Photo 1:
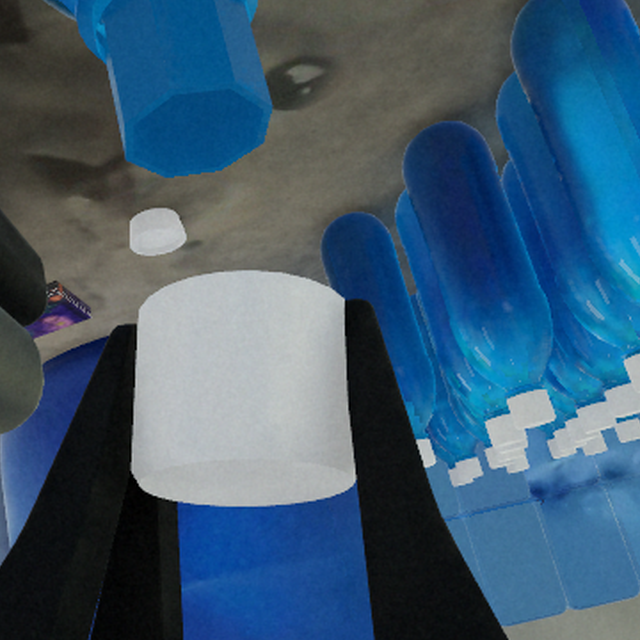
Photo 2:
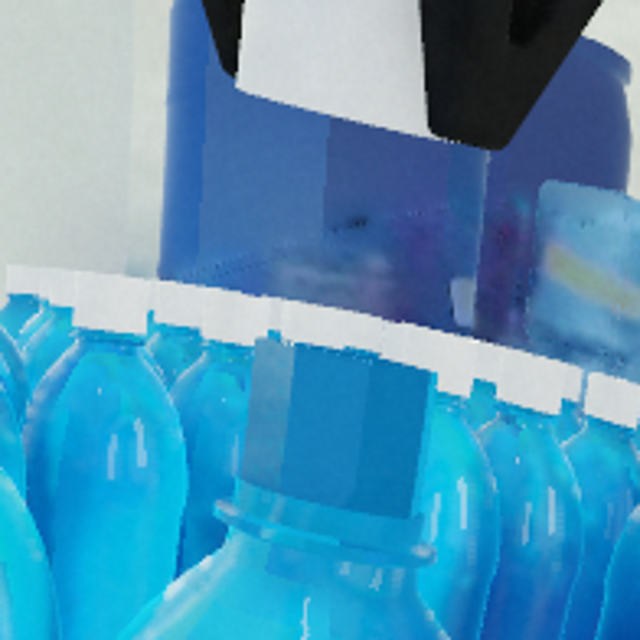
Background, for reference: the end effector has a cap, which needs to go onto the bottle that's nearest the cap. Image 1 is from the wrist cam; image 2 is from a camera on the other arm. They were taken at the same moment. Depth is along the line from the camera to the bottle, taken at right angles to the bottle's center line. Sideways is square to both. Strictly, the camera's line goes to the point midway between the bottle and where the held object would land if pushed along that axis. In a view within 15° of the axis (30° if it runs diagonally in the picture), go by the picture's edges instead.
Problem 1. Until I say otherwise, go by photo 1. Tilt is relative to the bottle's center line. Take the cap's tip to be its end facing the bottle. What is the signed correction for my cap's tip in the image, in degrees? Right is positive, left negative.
-11°
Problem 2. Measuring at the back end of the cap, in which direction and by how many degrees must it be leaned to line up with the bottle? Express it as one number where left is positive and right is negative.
-11°
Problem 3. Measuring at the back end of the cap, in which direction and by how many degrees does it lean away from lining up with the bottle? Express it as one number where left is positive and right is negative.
+11°
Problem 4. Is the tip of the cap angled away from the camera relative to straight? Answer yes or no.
yes
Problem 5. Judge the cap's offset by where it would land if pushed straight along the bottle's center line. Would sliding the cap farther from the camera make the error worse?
No
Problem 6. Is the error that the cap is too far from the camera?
No
